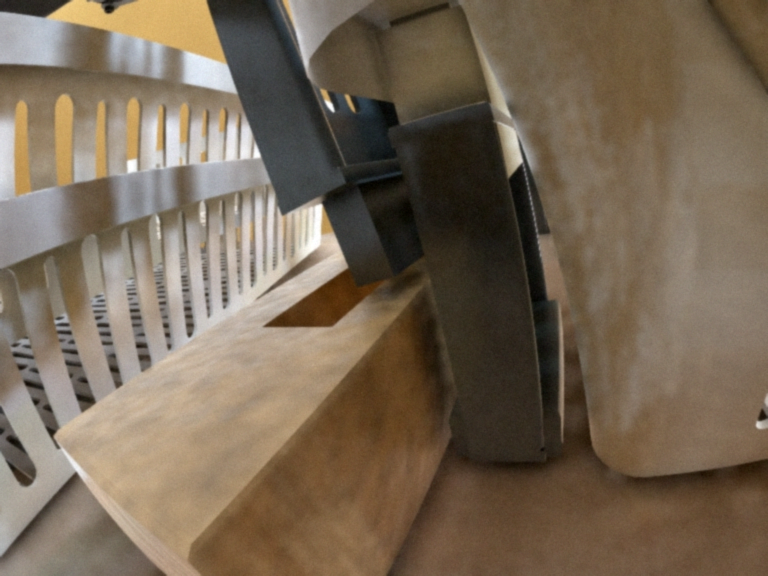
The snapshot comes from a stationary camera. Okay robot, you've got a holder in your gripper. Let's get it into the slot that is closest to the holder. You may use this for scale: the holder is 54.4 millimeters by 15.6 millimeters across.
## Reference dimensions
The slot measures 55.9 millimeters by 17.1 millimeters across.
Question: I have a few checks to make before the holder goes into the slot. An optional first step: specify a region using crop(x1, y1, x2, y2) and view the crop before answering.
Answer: crop(150, 0, 620, 470)
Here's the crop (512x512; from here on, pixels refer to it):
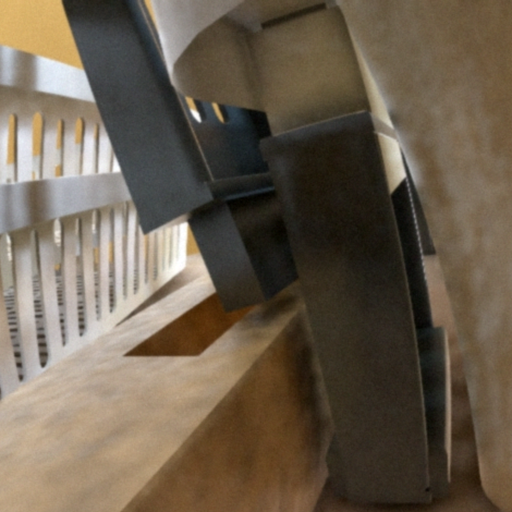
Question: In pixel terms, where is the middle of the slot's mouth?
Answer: [231, 299]
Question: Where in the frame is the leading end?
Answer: [289, 276]
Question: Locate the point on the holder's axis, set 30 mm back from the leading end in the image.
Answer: [236, 145]
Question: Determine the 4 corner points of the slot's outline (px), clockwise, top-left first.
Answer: [121, 356], [250, 268], [305, 261], [198, 356]
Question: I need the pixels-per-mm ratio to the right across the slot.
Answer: 4.5
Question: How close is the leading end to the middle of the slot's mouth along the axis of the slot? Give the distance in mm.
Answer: 2.7 mm
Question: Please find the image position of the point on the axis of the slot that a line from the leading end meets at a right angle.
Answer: [229, 287]
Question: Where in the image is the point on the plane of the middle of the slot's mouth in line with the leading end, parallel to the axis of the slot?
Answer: [292, 288]
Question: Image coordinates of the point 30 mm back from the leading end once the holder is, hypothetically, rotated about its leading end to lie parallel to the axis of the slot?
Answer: [258, 136]
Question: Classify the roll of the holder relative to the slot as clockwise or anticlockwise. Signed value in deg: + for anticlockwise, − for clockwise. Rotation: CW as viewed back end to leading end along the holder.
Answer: -4
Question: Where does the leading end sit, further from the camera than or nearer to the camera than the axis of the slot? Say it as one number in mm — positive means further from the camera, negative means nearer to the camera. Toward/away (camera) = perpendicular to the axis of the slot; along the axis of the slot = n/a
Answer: -2.9
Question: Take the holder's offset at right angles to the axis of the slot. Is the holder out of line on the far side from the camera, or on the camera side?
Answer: On the camera side, 2.9 mm.
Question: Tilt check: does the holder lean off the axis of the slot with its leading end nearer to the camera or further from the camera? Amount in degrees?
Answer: Nearer, 7°
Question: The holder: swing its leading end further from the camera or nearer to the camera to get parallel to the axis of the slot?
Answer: Further
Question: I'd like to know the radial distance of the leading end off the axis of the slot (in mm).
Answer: 13.5 mm
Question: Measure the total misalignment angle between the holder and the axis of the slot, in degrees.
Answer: 11°
